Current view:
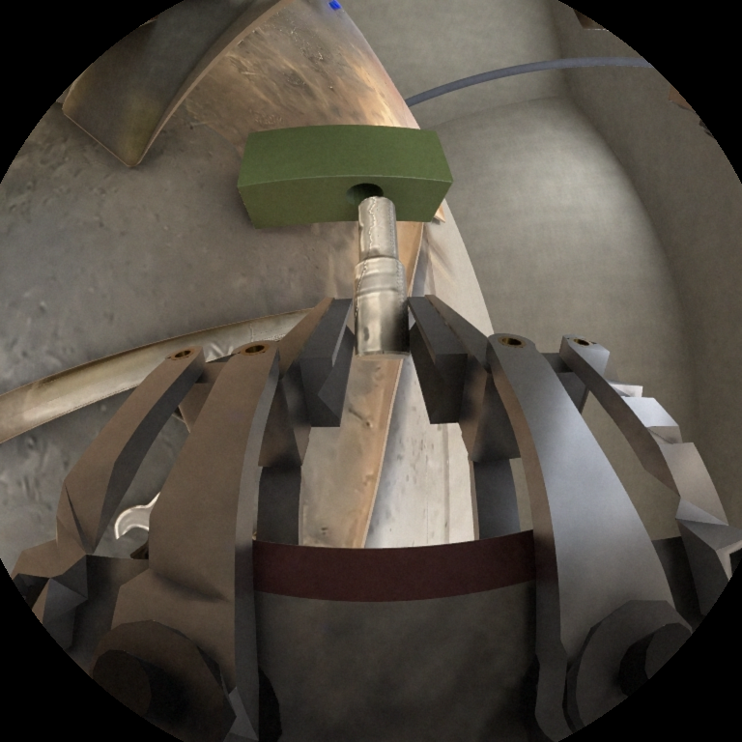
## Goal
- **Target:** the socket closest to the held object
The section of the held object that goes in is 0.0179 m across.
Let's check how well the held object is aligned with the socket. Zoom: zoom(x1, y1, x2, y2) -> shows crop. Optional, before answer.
zoom(250, 140, 470, 360)
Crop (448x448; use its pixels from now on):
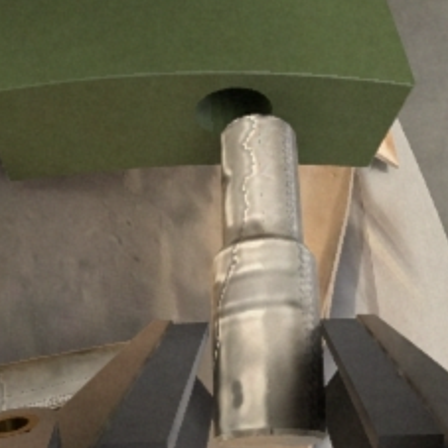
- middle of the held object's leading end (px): (258, 136)
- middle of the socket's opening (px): (233, 112)
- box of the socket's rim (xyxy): [194, 87, 272, 134]
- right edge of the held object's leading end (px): (295, 134)
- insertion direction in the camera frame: [-0.09, -0.99, 0.08]
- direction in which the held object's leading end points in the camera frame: [-0.03, -1.00, 0.09]
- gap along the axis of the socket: 8.5 mm
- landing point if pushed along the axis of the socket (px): (254, 110)
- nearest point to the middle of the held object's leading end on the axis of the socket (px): (236, 137)

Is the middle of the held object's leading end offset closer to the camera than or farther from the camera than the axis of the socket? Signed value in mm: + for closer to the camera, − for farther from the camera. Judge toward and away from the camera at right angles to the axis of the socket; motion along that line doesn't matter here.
-0.4

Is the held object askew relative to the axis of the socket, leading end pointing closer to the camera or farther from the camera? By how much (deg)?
0°

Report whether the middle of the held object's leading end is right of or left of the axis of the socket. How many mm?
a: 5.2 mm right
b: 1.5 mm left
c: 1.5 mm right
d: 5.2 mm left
a
